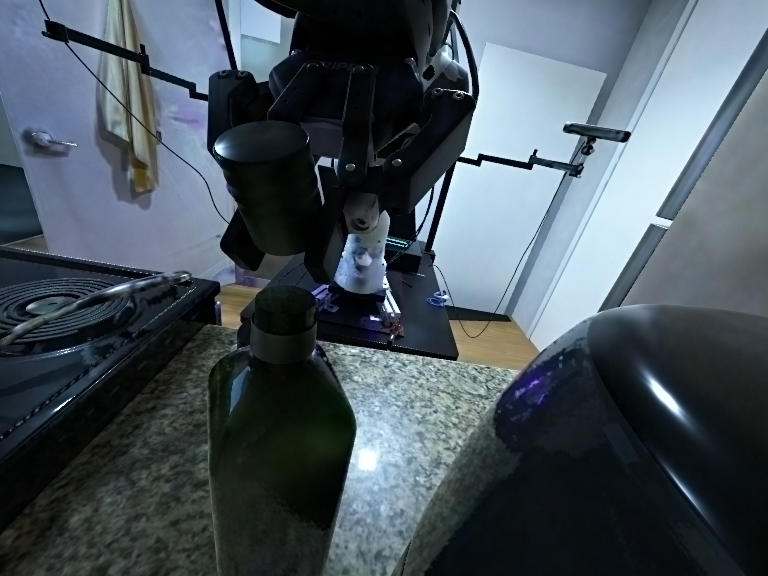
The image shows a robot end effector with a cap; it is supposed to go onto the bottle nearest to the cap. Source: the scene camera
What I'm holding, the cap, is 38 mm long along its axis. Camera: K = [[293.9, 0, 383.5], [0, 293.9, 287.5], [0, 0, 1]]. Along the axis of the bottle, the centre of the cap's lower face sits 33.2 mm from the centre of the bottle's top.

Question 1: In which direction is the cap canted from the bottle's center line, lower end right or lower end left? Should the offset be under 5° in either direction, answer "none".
Right
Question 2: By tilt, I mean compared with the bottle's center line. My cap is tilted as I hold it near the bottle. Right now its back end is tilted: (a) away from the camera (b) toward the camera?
b
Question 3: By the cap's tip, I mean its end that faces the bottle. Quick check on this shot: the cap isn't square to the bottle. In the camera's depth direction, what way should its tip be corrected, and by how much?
Toward the camera, 23°
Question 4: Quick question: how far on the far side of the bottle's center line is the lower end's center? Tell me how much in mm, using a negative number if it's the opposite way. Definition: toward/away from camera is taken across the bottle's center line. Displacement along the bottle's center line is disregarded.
-0.2
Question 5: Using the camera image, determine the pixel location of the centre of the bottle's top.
(286, 298)
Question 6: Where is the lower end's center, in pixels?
(290, 230)
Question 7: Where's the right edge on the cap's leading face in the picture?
(326, 227)
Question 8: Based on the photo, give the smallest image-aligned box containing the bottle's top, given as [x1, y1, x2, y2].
[255, 285, 315, 314]
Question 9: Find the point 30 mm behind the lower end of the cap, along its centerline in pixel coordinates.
(269, 162)
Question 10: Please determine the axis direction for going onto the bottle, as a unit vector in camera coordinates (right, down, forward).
[-0.19, 0.88, 0.42]
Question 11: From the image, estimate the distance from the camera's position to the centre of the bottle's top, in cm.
14.6 cm
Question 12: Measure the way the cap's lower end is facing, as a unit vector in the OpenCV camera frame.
[-0.01, 0.63, 0.78]
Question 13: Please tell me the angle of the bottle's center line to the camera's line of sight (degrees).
60°
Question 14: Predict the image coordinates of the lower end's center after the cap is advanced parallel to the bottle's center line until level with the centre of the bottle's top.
(285, 298)
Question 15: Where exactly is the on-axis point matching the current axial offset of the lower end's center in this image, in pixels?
(290, 230)
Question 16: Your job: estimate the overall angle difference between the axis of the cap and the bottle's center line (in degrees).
27°
